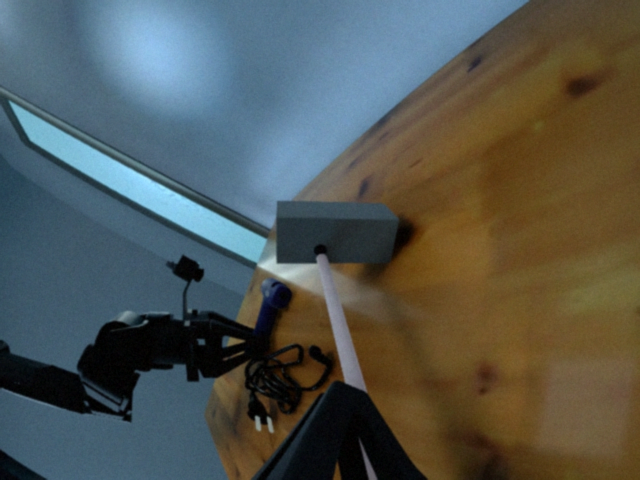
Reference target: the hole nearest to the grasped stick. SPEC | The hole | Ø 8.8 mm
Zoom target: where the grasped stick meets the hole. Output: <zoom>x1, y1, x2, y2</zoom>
<zoom>280, 210, 380, 310</zoom>
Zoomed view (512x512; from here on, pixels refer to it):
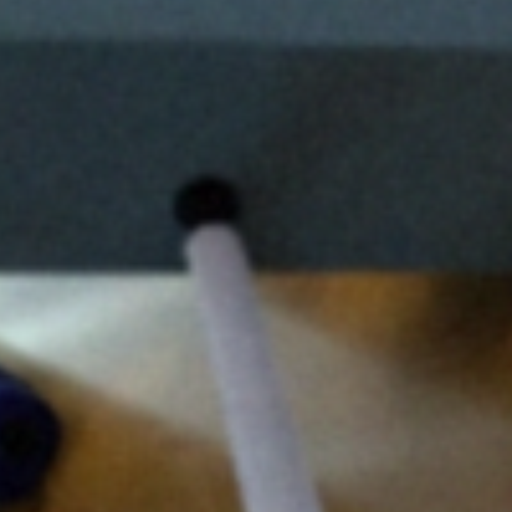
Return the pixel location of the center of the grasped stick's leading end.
(212, 246)
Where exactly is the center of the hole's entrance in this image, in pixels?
(206, 206)
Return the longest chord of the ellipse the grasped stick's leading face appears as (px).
55 px
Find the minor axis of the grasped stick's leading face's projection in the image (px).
47 px
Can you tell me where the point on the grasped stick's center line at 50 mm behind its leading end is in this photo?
(276, 486)
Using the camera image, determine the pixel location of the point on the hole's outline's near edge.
(199, 177)
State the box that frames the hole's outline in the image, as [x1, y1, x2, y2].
[172, 176, 240, 236]
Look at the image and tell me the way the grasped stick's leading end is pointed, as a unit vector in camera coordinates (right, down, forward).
[-0.13, -0.44, 0.89]
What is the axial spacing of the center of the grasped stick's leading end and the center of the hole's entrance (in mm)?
1.0 mm
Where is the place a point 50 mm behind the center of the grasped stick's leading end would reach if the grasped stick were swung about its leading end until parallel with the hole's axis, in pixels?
(275, 492)
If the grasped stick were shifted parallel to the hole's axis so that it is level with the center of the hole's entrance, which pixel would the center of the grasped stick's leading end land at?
(211, 242)
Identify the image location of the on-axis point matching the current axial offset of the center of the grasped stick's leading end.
(207, 210)
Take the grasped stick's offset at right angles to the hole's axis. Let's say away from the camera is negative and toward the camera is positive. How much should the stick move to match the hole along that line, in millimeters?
+5.5 mm
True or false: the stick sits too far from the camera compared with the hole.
True
